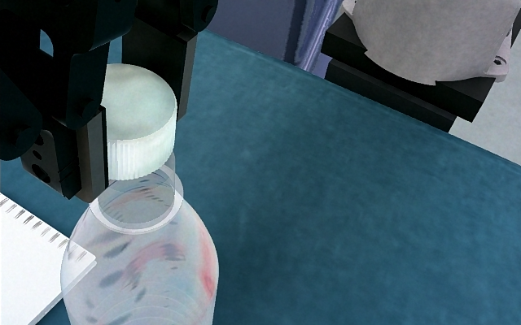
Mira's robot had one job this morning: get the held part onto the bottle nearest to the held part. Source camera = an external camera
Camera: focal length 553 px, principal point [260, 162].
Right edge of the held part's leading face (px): [174, 137]
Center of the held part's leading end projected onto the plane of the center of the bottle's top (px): [125, 186]
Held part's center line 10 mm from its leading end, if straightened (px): [119, 116]
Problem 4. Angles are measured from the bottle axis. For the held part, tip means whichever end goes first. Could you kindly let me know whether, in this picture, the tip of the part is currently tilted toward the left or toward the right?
The tip is tilted toward the left.
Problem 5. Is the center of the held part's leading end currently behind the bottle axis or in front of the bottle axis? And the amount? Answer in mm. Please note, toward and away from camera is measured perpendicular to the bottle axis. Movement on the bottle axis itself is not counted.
2.9 mm behind
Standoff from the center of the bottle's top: 24.0 mm
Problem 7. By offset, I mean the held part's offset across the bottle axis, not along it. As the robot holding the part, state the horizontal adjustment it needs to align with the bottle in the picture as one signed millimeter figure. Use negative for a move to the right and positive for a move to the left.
-3.4 mm
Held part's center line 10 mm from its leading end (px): [121, 117]
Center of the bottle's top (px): [136, 192]
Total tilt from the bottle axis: 4°
